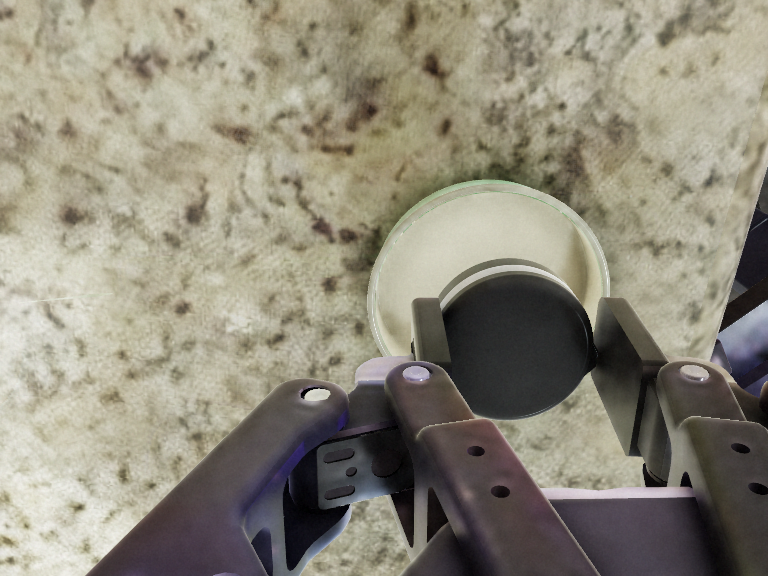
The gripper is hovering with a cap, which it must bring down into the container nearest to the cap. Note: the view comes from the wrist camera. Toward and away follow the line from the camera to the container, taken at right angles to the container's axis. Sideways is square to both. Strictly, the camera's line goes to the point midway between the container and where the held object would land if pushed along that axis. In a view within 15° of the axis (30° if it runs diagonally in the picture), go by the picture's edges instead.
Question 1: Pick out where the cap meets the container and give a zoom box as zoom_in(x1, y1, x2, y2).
zoom_in(210, 90, 600, 480)
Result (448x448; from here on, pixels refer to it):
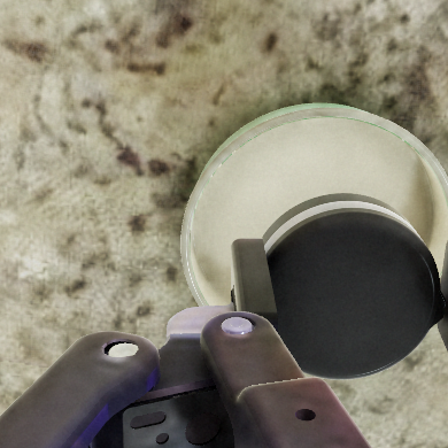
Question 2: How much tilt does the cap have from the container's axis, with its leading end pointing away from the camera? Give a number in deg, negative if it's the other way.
0
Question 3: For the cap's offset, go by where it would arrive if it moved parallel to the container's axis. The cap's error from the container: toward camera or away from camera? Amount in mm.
Toward camera, 5.4 mm.
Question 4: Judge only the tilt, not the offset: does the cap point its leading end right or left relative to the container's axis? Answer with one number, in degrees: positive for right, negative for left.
-1
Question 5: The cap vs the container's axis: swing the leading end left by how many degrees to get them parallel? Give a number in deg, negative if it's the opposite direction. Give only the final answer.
-1
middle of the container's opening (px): (320, 245)
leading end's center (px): (336, 274)
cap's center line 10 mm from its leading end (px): (345, 294)
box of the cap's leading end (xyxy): [249, 192, 424, 350]
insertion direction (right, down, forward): [-0.01, -0.38, 0.93]
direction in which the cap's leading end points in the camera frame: [-0.02, -0.37, 0.93]
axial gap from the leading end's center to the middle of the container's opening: 29.0 mm
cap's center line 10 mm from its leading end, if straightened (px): (344, 294)
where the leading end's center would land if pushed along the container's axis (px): (317, 227)
